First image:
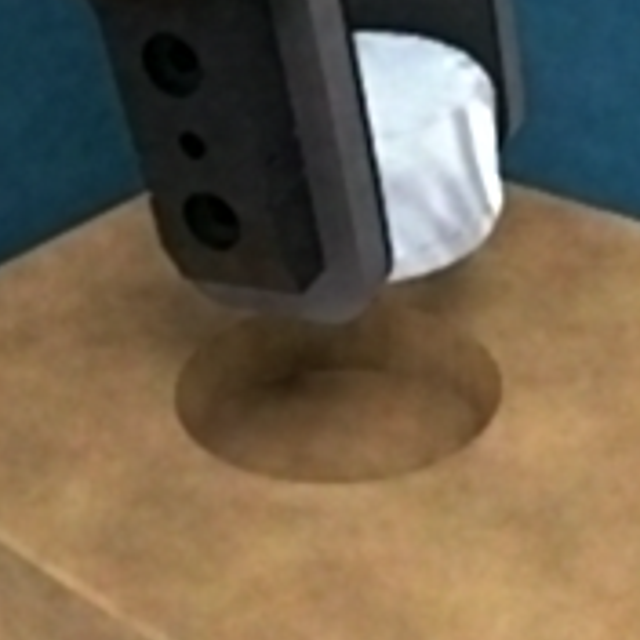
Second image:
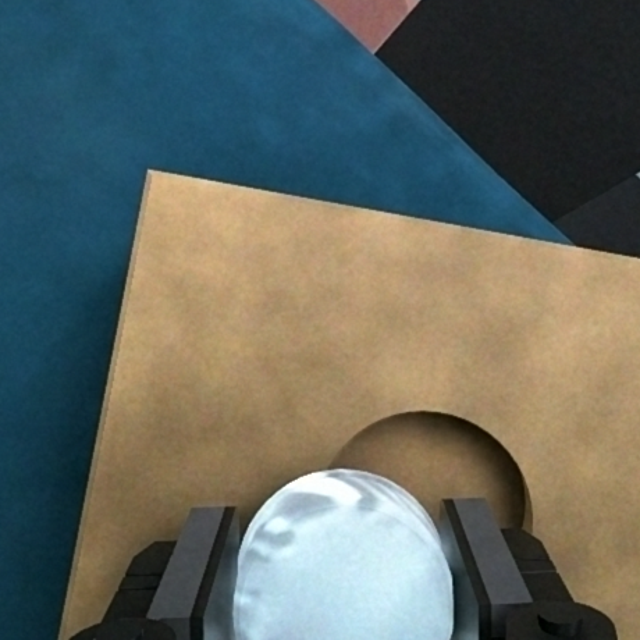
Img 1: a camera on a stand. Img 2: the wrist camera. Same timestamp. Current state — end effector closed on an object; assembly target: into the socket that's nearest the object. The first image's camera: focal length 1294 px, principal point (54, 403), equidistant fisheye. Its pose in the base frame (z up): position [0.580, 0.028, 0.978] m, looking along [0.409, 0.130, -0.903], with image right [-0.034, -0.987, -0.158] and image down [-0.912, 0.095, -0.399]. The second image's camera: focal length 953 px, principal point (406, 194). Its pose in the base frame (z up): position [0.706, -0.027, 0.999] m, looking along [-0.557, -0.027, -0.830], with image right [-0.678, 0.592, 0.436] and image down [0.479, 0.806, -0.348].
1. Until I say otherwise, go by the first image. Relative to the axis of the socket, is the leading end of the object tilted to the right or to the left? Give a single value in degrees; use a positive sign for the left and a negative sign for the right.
-1.5

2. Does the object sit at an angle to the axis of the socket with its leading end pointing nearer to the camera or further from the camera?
Further

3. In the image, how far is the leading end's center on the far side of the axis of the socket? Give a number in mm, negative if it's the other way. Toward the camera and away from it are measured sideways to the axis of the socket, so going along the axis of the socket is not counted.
13.1

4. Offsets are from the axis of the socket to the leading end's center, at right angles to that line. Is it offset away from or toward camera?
Away

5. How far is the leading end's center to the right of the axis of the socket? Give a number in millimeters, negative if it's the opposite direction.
3.5
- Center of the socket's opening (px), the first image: (337, 382)
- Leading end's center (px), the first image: (360, 212)
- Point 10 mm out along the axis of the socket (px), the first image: (333, 305)
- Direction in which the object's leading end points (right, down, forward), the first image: [0.19, 0.79, 0.58]
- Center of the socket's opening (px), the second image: (423, 520)
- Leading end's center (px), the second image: (341, 571)
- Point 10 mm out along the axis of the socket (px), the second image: (425, 539)
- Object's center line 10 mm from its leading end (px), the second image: (341, 595)
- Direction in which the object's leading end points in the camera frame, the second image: [-0.06, 0.04, 1.00]
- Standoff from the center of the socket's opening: 14.8 mm
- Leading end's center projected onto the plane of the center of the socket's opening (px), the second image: (347, 540)
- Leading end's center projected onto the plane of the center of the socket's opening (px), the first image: (364, 322)
